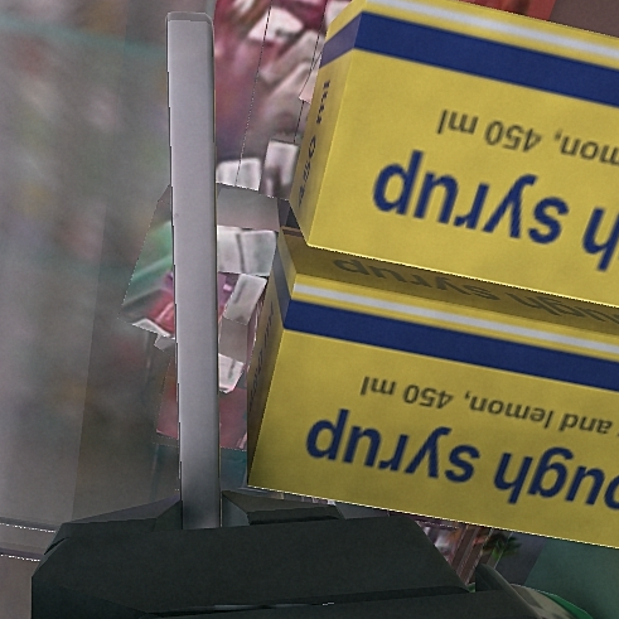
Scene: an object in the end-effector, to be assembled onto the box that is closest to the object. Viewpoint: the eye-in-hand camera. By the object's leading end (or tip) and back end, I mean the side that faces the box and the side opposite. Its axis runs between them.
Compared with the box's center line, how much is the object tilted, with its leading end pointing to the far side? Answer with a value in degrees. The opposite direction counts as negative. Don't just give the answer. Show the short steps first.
If it were straight, the object would be seen about 89° from end-on
It's seen about 89° from end-on
Its back end leans 89 - 89 = 0°
So: 0

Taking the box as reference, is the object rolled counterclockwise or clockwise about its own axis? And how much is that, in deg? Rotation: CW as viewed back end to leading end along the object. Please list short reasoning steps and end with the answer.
Across its leading end, its midline runs from (211, 38) to (219, 536)
Matched to the box, that would run from (212, 36) to (218, 529)
So it's rolled about 3° counterclockwise
So: Counterclockwise, 3°

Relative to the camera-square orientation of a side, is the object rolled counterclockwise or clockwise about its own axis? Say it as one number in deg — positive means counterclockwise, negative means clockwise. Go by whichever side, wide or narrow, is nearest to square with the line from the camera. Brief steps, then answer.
Across its leading end, its midline runs from (211, 38) to (219, 536)
Square to the camera, that would run from (210, 66) to (222, 584)
So it's rolled about 18° clockwise
So: -18

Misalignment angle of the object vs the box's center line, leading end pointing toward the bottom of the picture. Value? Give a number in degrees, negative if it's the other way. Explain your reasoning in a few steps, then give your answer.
Leading end at (215, 313)
10 mm back along its center line: (184, 314)
If it were straight, that would be at (185, 308)
The difference has a component of 6.7 px toward the bottom of the picture
At about 3.15 px/mm, that's 6.7 / 3.15 = 2.1 mm
Its back end leans asin(2.1 / 10) = 12° that way, so its leading end points toward the top of the picture
So: -12

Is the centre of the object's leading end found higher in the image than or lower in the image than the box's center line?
Higher

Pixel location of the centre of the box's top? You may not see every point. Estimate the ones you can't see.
(265, 338)

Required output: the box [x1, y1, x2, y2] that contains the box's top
[245, 224, 296, 489]

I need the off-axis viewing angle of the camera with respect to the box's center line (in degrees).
84°

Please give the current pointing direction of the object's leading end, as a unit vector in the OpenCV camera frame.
[1.00, -0.02, 0.10]

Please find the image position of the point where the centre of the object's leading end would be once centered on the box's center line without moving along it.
(212, 328)

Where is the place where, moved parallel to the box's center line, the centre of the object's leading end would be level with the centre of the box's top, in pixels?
(272, 324)
